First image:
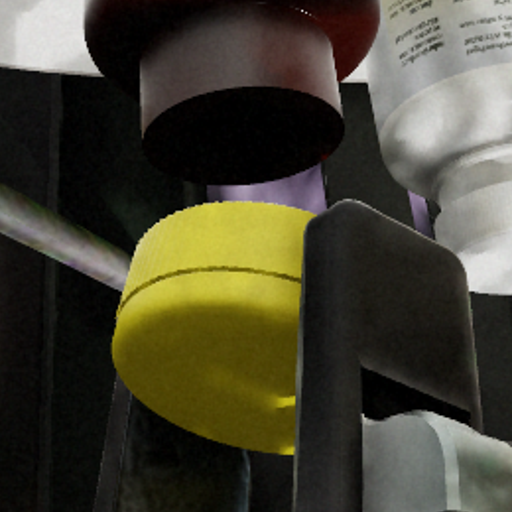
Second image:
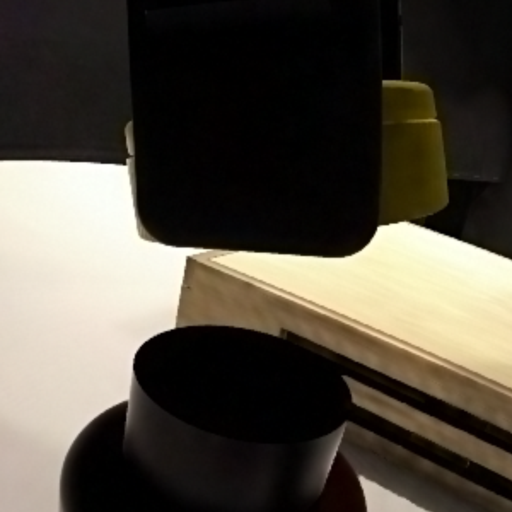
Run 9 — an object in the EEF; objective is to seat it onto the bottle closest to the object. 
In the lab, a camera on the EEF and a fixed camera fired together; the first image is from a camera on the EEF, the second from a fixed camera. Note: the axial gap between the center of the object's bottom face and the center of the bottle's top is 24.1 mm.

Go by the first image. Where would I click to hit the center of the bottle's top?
x=243, y=140

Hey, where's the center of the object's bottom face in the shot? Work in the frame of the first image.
x=270, y=289

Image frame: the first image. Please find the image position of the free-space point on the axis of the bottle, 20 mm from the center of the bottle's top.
x=255, y=263

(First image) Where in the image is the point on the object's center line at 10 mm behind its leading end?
x=259, y=354

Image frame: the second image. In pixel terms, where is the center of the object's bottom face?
x=292, y=213

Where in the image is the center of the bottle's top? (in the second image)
x=244, y=375

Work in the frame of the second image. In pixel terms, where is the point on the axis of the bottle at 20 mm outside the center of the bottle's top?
x=274, y=242

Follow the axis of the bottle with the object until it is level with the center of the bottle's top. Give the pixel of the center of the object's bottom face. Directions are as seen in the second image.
x=256, y=374

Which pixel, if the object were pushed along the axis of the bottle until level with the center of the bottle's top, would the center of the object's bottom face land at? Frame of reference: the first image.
x=255, y=138

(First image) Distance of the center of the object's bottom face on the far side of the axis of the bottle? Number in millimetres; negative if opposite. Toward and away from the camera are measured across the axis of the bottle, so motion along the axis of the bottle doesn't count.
-0.1

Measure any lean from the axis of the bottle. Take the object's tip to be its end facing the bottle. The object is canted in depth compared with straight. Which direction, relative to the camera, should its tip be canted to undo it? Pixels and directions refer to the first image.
Toward the camera
